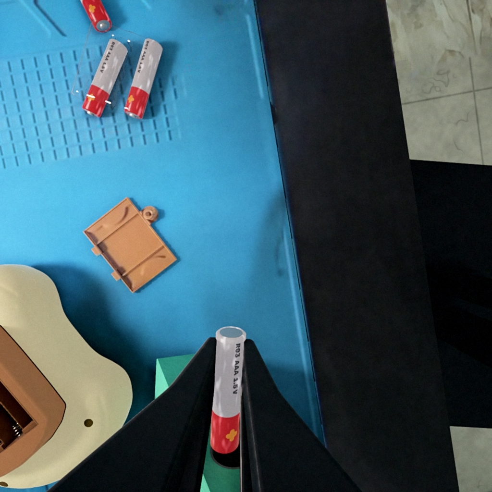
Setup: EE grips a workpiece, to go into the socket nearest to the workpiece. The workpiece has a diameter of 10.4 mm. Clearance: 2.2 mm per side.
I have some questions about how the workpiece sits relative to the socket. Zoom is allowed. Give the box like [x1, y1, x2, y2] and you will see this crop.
[140, 302, 330, 492]
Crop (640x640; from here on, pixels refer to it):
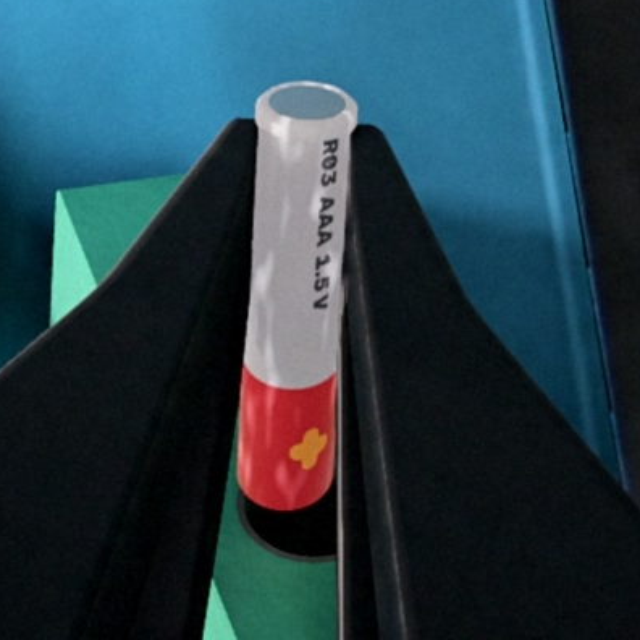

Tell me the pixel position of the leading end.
(284,483)

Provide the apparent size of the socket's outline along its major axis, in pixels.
135

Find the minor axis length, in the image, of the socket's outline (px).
102

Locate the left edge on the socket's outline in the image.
(243,498)

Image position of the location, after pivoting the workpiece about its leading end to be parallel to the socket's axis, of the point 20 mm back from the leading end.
(295,305)

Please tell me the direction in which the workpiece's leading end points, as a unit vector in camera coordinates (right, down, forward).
[-0.06, 0.99, 0.15]

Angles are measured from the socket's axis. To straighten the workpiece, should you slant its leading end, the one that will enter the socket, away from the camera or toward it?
toward

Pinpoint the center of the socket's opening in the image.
(311,501)

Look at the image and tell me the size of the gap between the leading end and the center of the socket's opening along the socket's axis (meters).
0.0021

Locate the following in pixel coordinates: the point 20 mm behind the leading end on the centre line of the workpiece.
(294,315)

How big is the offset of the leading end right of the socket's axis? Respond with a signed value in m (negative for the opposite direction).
-0.0031

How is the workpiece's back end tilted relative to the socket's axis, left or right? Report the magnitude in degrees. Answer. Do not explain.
0°

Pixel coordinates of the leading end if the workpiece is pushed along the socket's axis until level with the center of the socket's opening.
(283,501)
